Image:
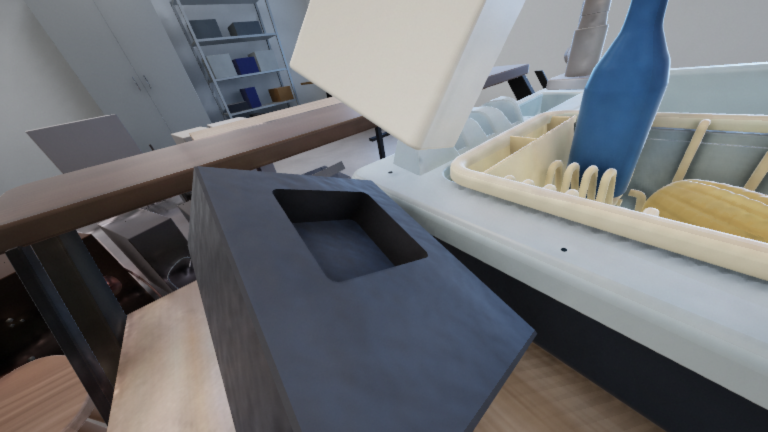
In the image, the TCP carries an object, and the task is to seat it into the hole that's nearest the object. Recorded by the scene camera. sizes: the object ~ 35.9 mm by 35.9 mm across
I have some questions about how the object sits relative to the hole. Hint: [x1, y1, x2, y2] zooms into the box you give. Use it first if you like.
[70, 0, 470, 400]
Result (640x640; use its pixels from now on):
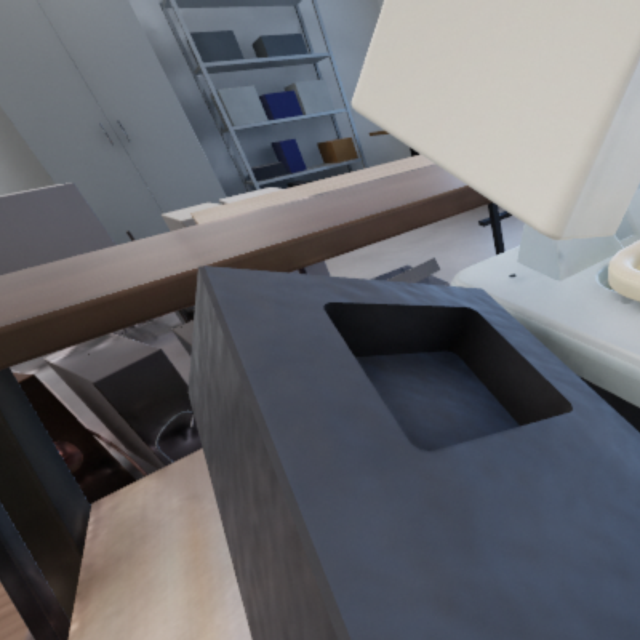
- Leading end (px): [500, 185]
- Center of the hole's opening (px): [454, 358]
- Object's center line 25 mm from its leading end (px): [578, 8]
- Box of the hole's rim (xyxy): [319, 301, 577, 455]
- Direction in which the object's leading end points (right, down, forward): [-0.42, 0.78, 0.46]
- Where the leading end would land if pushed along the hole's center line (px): [432, 349]
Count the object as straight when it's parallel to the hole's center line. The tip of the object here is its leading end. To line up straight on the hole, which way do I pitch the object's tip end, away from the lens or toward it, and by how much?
Toward the lens, 2°
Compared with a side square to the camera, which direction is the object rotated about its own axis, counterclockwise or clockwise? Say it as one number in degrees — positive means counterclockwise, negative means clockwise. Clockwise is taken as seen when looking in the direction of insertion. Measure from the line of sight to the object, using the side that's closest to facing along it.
-26
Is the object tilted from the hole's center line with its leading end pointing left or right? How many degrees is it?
Left, 1°
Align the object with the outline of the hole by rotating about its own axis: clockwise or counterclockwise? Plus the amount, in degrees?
Clockwise, 20°
